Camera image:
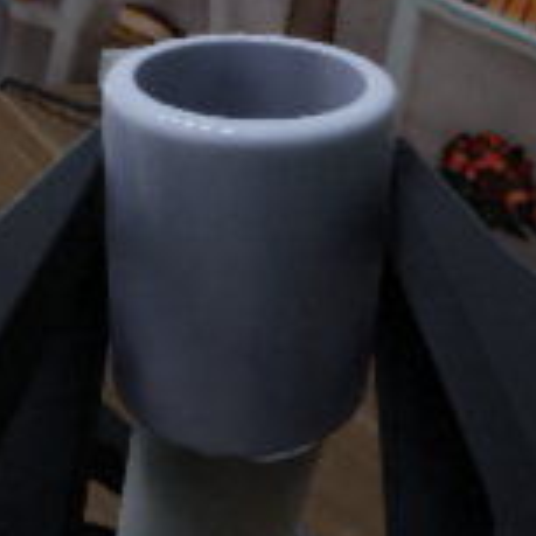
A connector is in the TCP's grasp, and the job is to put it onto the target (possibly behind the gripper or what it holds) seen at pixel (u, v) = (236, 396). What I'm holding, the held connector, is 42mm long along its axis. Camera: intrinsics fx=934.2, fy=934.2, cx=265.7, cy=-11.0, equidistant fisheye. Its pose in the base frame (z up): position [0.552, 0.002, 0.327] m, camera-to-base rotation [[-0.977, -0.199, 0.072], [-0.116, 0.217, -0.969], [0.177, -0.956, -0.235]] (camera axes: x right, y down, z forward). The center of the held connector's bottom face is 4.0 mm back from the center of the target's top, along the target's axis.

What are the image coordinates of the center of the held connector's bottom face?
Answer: [240, 376]
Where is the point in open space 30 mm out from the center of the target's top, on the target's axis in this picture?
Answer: [277, 203]
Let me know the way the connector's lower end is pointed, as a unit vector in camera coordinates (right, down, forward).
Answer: [-0.04, 0.97, 0.25]
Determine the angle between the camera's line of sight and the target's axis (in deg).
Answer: 52°
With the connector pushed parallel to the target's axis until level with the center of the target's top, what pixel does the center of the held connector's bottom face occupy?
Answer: [235, 398]
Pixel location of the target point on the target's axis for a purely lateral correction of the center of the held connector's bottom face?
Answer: [241, 373]
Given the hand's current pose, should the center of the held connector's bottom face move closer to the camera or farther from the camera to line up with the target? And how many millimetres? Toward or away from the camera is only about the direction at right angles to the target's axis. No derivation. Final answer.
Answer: Farther, 0.6 mm
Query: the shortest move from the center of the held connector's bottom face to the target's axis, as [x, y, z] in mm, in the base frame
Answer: [0.0, -0.6, 0.0]
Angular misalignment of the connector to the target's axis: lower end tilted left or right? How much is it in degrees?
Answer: Right, 8°
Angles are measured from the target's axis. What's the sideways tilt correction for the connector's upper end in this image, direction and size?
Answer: Right, 8°
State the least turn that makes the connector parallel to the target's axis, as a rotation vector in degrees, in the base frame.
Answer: [1, -8, 0]
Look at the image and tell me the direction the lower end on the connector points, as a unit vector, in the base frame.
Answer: [-0.13, -0.03, -0.99]
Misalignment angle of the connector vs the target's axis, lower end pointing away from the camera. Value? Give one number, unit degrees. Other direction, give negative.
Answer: 1
